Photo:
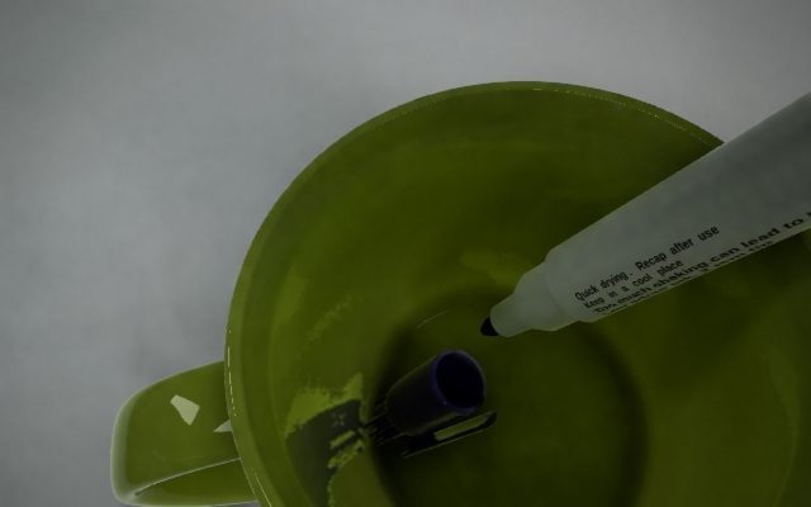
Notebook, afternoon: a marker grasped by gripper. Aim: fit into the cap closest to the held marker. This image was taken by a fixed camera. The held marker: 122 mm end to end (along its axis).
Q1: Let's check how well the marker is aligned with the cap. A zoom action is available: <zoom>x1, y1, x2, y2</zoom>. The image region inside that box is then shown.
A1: <zoom>390, 250, 560, 420</zoom>
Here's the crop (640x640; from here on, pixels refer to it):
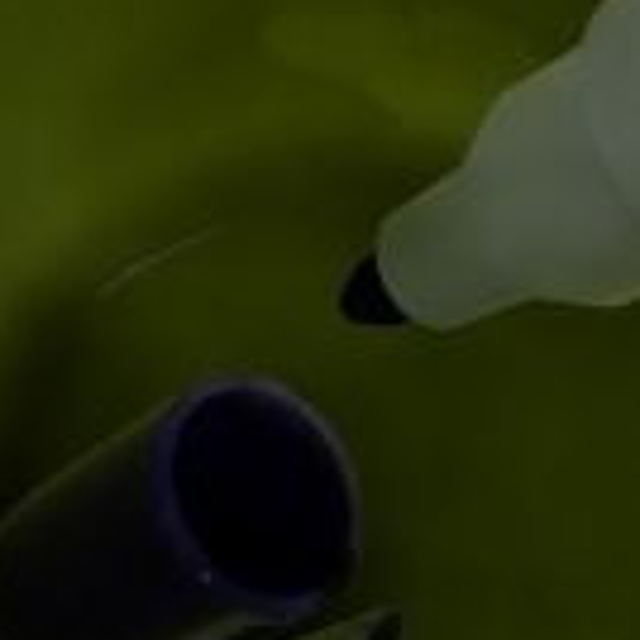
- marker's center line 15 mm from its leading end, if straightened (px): (510,204)
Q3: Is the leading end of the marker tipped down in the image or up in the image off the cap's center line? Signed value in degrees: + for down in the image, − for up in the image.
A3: -4
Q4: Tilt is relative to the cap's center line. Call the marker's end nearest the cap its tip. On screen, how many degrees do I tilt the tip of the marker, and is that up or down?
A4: 4°, down
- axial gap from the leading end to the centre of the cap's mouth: 11 mm
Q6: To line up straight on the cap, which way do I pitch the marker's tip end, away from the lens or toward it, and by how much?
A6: Toward the lens, 2°
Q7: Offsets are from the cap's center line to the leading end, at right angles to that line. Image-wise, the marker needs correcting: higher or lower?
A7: Lower
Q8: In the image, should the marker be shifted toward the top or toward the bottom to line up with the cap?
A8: Toward the bottom
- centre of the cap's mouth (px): (263,490)
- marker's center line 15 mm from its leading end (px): (514,222)
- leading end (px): (347,309)
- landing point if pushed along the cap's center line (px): (245,375)
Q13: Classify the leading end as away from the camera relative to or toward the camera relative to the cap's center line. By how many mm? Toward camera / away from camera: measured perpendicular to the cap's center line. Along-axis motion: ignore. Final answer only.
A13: 3 mm away
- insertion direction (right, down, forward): [-0.48, 0.49, 0.73]
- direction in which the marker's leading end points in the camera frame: [-0.49, 0.43, 0.76]
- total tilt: 4°
